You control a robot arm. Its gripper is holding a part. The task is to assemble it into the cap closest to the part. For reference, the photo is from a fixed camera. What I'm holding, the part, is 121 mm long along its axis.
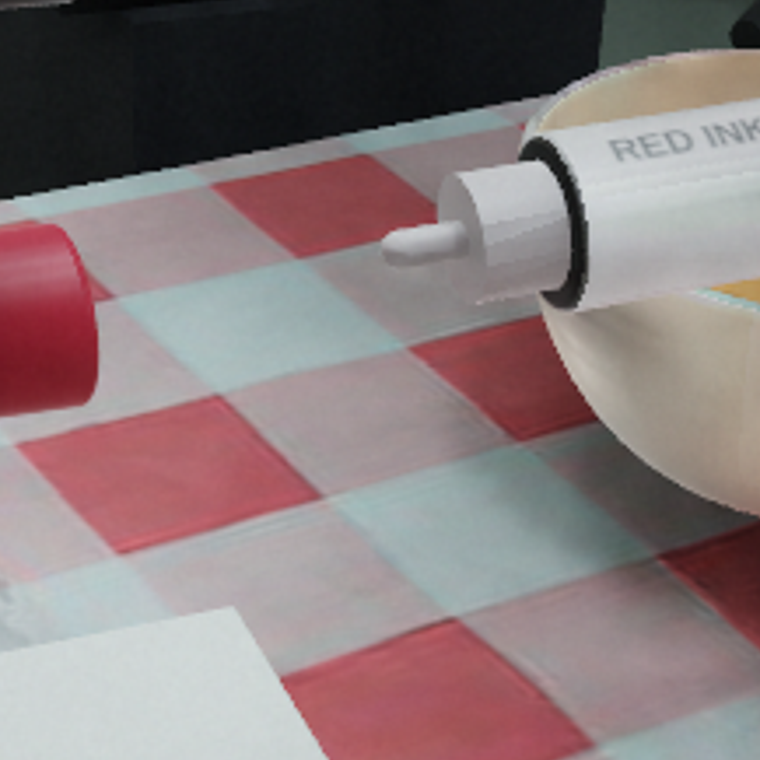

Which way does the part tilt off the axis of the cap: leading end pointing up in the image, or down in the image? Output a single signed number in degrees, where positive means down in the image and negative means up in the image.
+1
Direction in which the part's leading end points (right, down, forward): [-0.91, 0.21, -0.35]

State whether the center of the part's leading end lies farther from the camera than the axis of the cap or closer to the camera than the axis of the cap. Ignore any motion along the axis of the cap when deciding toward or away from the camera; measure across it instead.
Closer
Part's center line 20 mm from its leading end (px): [609, 214]
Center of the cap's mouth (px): [72, 314]

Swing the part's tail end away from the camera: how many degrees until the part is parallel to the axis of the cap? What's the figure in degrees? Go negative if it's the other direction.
+5

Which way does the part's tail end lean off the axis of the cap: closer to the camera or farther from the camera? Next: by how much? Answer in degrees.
5 degrees closer
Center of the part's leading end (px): [381, 253]
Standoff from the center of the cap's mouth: 24.5 mm
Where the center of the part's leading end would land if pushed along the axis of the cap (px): [81, 295]
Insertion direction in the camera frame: [-0.88, 0.19, -0.43]
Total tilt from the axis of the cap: 5 degrees
